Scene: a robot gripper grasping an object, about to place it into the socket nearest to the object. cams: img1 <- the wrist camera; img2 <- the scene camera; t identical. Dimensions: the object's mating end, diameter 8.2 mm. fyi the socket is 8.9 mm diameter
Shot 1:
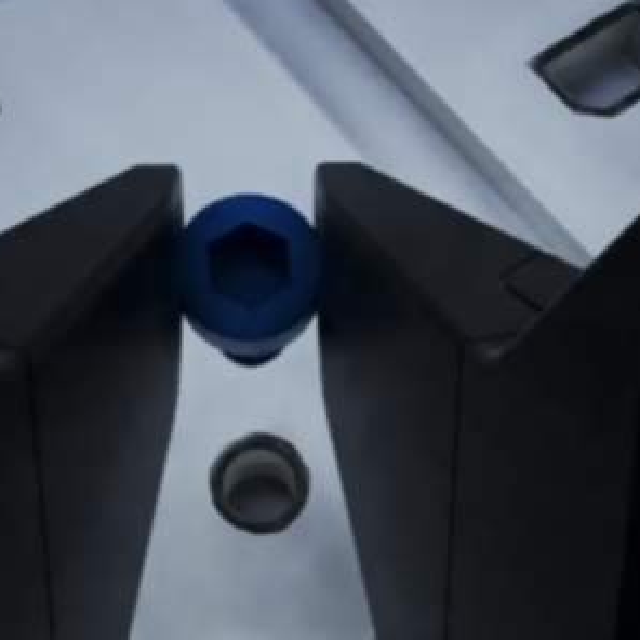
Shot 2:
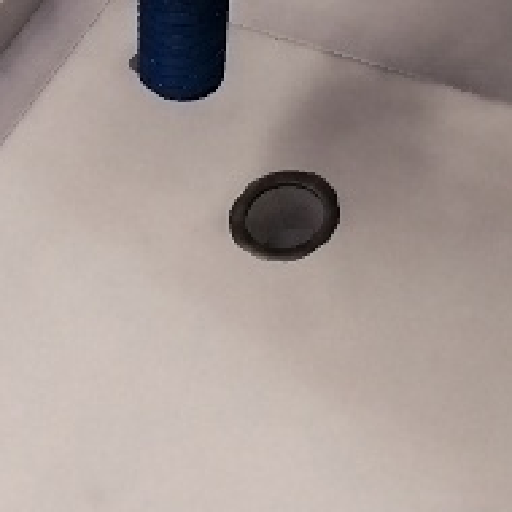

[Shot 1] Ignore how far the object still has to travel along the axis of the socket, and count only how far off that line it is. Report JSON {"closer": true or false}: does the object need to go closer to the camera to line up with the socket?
{"closer": true}
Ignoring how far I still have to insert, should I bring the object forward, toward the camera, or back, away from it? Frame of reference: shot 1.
I should bring it forward.
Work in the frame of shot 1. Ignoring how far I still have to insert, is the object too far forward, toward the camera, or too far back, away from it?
It's too far back.
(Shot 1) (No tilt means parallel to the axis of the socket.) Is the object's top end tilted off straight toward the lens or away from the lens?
Toward the lens, 15 degrees.
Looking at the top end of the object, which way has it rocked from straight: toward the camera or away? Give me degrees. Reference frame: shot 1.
Toward the camera, 15°
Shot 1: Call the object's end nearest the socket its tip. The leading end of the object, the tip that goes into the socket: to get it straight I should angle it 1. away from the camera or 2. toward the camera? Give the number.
2
